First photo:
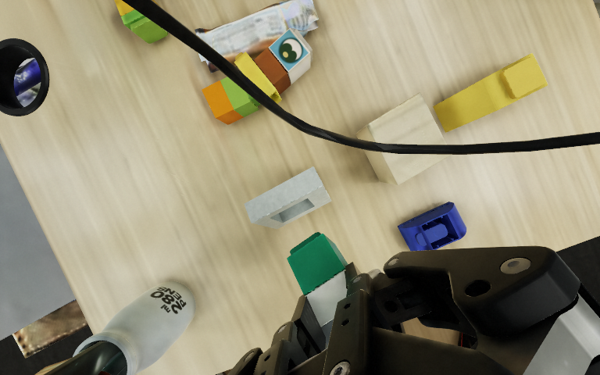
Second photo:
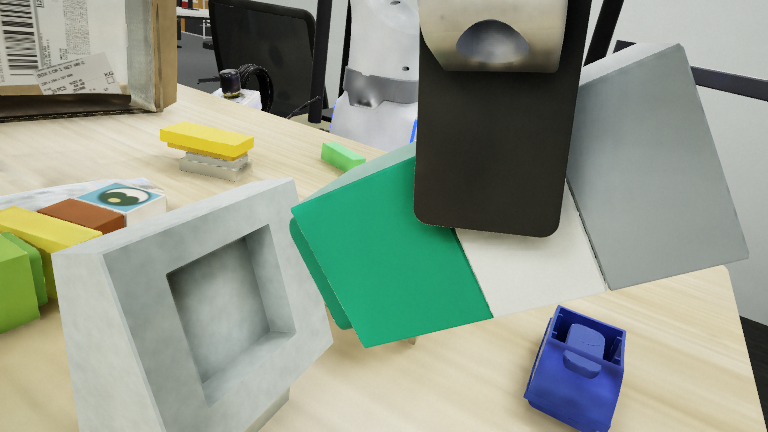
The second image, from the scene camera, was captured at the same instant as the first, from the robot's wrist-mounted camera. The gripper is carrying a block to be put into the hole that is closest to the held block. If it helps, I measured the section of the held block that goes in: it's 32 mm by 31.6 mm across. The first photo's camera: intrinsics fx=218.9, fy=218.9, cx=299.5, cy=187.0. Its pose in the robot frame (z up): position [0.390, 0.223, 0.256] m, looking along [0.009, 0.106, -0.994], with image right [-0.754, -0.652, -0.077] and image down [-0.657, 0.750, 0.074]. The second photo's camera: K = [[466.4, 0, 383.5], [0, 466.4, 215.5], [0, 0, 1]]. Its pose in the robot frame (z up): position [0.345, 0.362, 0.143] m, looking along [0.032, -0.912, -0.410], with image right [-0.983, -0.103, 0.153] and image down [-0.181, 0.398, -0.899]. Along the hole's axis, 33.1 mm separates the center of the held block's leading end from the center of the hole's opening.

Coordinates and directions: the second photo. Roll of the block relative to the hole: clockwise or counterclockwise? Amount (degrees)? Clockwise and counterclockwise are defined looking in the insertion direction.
counterclockwise, 3°
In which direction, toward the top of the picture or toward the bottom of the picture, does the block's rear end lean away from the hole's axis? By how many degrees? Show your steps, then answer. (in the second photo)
Leading end at (339, 254)
50 mm back along its center line: (561, 179)
If it were straight, that would be at (574, 252)
The difference has a component of 74.0 px toward the top of the picture
At about 5.51 px/mm, that's 74.0 / 5.51 = 13.4 mm
Its rear end leans asin(13.4 / 50) = 16° that way, so its leading end points toward the bottom of the picture
So: up, 16°
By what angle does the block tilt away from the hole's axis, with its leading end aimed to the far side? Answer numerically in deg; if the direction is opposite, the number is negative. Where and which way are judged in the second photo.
0
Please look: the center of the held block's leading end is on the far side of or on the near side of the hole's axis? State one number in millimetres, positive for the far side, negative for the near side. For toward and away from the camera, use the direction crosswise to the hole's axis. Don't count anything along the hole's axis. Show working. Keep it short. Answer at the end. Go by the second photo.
The second photo: leading end at (339, 254), hole at (241, 308)
The first photo: leading end at (309, 244), hole at (293, 211)
Let g be the gap along the axis, d the offset away from the second photo's camera, and s the offset downward in the second photo
s ≈ -13.5 mm
In the second photo it looks 20.0 mm out along the axis: 0.7 g + 0.71 d + 0.05 s = 20.0
In the first photo it looks 0.2 mm across the axis (right is positive): 0.96 d - 0.27 s = 0.2
Solving: g = 33.2 mm, d = -3.6 mm
So: -3.6
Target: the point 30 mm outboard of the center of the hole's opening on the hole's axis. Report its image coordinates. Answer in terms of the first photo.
(308, 243)
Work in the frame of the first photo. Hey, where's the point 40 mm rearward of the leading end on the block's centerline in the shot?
(337, 295)
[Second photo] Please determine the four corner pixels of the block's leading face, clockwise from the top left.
(282, 223), (337, 185), (382, 278), (341, 337)
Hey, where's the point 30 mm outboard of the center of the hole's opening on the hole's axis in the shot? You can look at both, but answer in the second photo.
(334, 314)
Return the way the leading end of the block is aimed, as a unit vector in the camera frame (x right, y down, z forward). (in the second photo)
[-0.85, 0.31, 0.42]
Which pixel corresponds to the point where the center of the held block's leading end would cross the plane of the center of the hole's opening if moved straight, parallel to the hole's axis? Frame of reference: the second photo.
(234, 256)
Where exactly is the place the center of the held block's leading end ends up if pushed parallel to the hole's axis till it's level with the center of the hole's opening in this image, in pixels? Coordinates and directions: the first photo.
(292, 207)
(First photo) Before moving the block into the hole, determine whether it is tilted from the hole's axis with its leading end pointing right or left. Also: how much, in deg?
left, 4°
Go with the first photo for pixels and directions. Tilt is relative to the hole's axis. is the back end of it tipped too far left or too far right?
right
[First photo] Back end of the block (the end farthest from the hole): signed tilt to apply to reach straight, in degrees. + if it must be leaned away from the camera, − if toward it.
15°
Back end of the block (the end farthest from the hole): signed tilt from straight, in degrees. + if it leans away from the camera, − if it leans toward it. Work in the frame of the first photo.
-15°
